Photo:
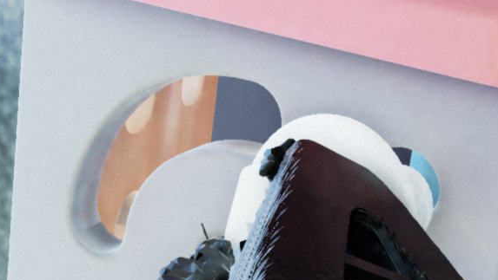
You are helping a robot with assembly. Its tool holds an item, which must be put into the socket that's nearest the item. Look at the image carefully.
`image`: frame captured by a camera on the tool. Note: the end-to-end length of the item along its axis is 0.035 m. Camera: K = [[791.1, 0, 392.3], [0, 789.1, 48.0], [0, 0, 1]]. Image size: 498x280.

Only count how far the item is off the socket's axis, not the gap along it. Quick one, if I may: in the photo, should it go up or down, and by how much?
Up, 0.8 mm

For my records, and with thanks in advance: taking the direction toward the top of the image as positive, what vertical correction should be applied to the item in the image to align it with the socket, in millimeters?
+0.8 mm

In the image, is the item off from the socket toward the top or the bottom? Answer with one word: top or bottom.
bottom

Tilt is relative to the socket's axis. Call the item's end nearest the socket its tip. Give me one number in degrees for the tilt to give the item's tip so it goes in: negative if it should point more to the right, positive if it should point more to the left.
+11°

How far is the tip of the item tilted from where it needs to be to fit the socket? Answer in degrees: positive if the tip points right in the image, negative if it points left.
+11°

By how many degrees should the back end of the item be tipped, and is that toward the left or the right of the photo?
11°, toward the right.

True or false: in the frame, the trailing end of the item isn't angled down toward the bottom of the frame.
True

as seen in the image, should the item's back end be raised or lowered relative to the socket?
it should be lowered.

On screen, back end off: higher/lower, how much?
Higher, 10°

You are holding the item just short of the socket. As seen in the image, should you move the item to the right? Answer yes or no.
No

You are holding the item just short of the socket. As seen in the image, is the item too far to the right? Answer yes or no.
Yes
